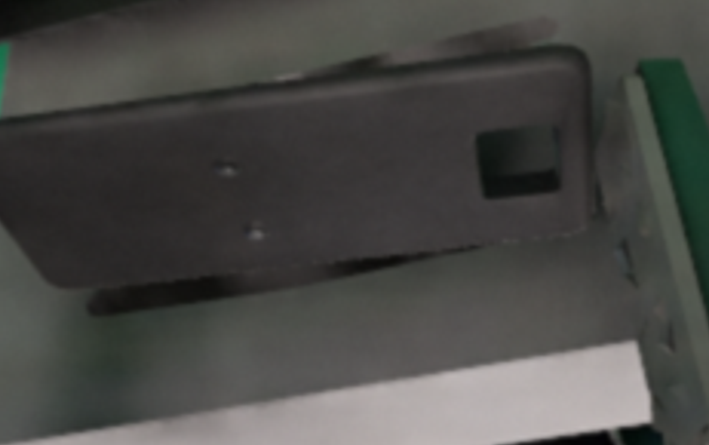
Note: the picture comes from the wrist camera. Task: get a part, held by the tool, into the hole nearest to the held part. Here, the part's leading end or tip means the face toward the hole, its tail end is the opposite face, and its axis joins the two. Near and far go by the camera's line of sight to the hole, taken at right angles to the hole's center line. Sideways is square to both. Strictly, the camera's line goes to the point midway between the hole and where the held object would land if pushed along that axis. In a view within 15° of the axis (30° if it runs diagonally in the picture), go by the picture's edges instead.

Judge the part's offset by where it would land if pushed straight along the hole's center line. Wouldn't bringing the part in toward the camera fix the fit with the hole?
No
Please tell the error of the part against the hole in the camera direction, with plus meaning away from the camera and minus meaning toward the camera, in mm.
-2.9 mm
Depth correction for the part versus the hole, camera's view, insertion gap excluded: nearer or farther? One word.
farther
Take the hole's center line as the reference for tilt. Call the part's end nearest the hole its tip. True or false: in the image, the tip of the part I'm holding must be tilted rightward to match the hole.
True
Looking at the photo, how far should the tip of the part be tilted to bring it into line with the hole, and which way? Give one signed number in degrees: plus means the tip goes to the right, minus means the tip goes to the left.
7.9°
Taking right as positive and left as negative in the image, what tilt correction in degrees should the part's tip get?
7.9°
